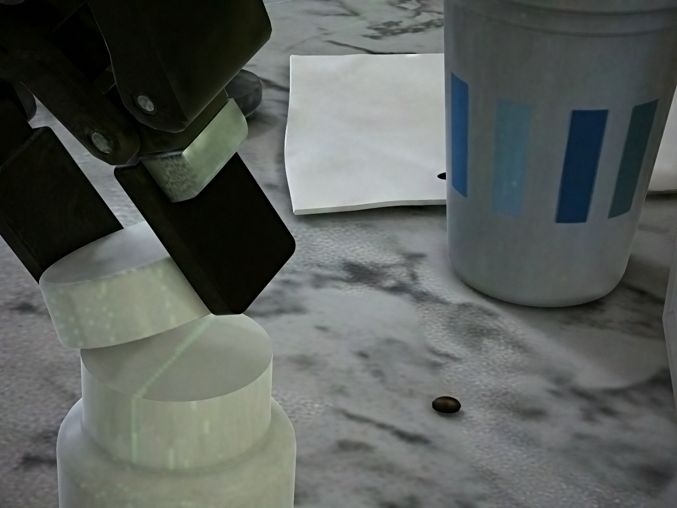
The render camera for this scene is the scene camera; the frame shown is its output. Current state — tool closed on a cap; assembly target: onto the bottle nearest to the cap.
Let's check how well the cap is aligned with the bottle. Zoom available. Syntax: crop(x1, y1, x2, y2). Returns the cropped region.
crop(0, 100, 400, 500)
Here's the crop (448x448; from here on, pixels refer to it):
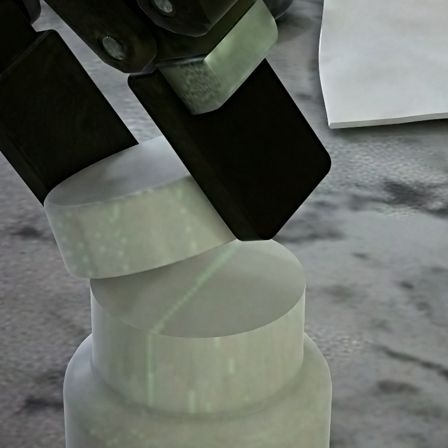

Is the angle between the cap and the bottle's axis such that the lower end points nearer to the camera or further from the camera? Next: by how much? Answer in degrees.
17 deg nearer

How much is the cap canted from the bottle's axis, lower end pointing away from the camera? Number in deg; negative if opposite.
-17

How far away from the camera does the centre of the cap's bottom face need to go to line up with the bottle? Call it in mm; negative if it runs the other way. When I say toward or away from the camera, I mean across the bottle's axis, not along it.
3.7

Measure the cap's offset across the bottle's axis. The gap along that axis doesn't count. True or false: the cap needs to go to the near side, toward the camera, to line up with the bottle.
False

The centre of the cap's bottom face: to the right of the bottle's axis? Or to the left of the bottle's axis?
Left

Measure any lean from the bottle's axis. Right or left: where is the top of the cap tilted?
left

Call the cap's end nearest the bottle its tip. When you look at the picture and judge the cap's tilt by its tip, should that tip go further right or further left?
The tip should go further left.

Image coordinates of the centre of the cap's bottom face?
(188, 225)

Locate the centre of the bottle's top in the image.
(198, 277)

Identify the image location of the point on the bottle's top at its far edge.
(198, 222)

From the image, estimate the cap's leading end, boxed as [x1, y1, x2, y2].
[67, 176, 310, 279]

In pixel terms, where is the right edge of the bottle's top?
(306, 276)

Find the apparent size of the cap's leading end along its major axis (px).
257

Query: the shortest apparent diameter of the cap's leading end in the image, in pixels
58

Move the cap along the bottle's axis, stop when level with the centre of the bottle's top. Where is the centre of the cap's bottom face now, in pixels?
(189, 287)

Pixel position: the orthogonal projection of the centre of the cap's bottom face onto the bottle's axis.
(198, 215)
